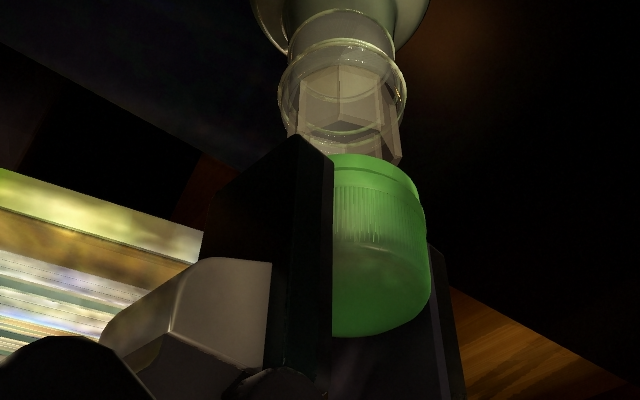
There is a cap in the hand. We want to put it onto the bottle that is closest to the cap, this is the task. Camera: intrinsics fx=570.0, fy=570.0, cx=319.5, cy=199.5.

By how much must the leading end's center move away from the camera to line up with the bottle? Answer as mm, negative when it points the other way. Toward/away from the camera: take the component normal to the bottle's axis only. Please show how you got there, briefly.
Leading end at (345, 206), bottle at (343, 159)
Gap along the axis ≈ 8.5 mm
Pushed straight on, it lands at (344, 172)
Its miss has a component of 12.5 px away from the camera
Scale that way ≈ 4.09 px/mm
Offset = 12.5 / 4.09 = 3.1 mm
Answer: -3.1

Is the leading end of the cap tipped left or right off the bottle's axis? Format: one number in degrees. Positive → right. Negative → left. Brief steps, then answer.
Leading end at (345, 206)
10 mm back along its center line: (346, 252)
If it were straight, that would be at (346, 252)
The difference has a component of 0.4 px left
At about 6.27 px/mm, that's 0.4 / 6.27 = 0.1 mm
Its tail end leans asin(0.1 / 10) = 1° that way, so its leading end points right
Answer: 1

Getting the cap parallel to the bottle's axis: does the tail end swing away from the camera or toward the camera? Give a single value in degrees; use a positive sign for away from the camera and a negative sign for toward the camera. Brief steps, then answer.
If it were straight, the cap would be seen about 47° from end-on
It's seen about 48° from end-on
Its tail end leans 48 - 47 = 1° away from the camera, so its leading end points toward the camera
Answer: -1
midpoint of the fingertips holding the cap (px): (331, 221)
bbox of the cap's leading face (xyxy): [273, 152, 419, 250]
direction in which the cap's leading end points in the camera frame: [0.02, -0.74, 0.68]
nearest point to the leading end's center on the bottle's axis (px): (344, 193)
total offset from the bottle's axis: 3.1 mm
